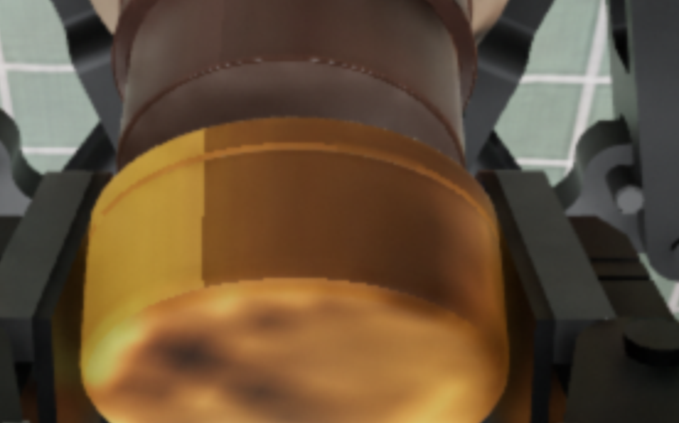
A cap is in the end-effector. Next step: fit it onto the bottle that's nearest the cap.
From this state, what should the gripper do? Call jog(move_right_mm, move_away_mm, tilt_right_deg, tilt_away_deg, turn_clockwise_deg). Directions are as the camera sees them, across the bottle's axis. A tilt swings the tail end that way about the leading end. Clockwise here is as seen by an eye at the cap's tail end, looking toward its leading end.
jog(-0.4, -3.2, -1, -5, 0)

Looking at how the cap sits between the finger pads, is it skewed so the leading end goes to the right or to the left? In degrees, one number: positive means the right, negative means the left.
0

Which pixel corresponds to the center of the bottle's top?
[289, 182]

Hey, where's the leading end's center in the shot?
[292, 240]

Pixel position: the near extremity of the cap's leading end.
[295, 115]

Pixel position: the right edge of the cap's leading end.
[496, 241]

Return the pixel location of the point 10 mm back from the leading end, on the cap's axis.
[293, 330]

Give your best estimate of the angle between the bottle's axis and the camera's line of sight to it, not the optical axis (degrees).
49

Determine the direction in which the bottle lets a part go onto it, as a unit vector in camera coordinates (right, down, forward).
[0.04, -0.71, 0.70]

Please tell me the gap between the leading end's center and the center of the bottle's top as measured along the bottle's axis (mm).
4.8

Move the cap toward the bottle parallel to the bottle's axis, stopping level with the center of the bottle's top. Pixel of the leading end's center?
[293, 203]

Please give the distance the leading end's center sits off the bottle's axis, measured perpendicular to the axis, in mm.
3.2
